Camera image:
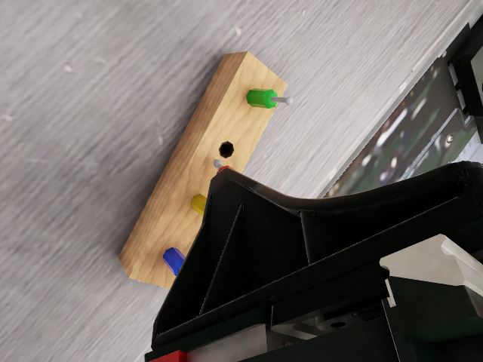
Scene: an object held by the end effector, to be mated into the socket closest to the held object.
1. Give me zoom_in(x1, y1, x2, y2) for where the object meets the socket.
zoom_in(160, 120, 260, 220)
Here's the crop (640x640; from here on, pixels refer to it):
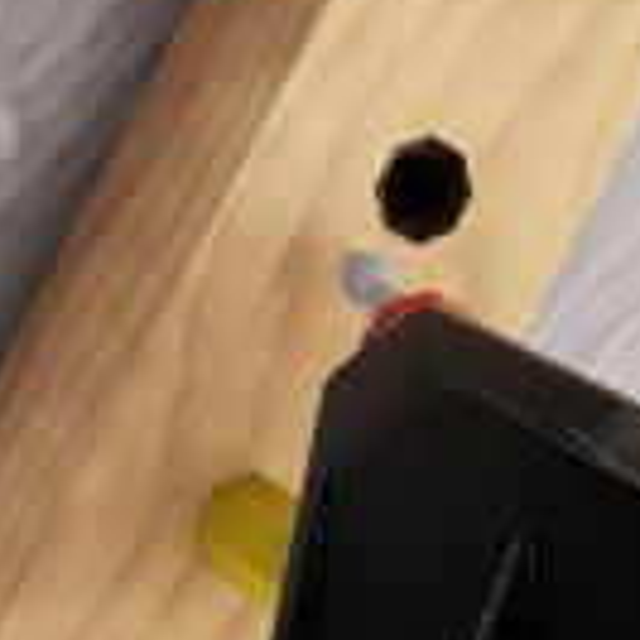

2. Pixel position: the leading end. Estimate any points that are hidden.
(351, 258)

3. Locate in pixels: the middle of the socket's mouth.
(423, 190)

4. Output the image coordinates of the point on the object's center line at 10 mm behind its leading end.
(388, 308)

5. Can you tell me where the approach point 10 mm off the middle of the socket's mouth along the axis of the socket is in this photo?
(482, 211)

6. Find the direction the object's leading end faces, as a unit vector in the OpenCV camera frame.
[-0.36, -0.44, 0.82]

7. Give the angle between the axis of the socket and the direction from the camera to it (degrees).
30

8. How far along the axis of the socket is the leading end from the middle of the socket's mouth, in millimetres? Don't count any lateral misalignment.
2.3 mm

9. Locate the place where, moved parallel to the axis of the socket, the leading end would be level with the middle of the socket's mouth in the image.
(338, 252)

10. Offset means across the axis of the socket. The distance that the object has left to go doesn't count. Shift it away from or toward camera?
Away

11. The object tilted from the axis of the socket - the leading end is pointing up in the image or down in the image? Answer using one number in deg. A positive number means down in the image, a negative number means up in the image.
-14
